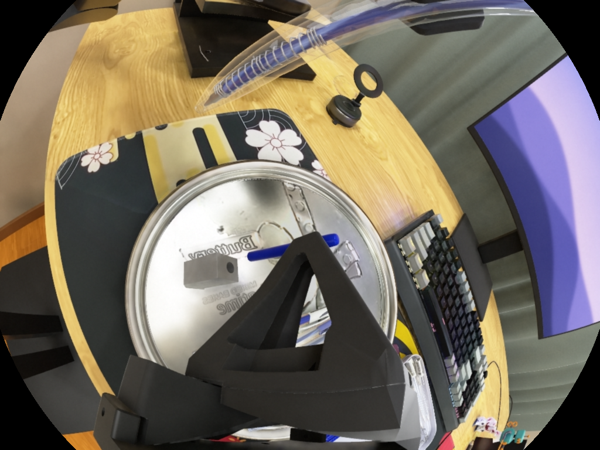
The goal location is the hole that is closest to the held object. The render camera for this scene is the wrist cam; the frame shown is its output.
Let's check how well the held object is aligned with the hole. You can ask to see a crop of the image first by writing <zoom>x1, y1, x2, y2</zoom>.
<zoom>210, 200, 320, 310</zoom>
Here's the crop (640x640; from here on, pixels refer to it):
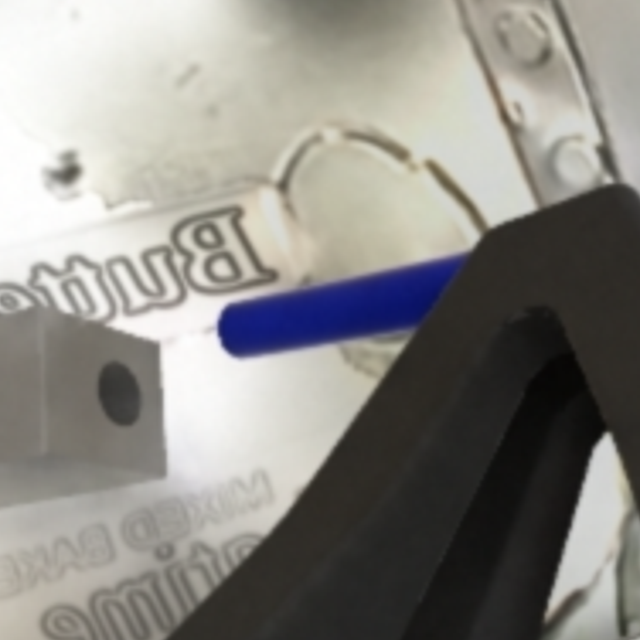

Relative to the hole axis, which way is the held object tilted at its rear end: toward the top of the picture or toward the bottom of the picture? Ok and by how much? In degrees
down, 3 deg

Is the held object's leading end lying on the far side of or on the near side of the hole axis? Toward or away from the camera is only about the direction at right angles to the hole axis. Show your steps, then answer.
Leading end at (236, 331), hole at (119, 394)
Gap along the axis ≈ 14.6 mm
Pushed straight in, it lands at (130, 358)
Its miss has a component of 19.6 px to the far side
Scale that way ≈ 5.72 px/mm
Offset = 19.6 / 5.72 = 3.4 mm
Final answer: far side

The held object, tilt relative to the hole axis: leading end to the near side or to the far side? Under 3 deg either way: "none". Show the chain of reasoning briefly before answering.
If it were straight, the held object would be seen about 56° from end-on
It's seen about 47° from end-on
Its rear end leans 56 - 47 = 9° to the near side, so its leading end points to the far side
Final answer: far side
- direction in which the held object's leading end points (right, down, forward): [-0.85, 0.23, 0.48]
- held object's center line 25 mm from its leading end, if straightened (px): (448, 274)
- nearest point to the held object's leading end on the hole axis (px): (226, 368)
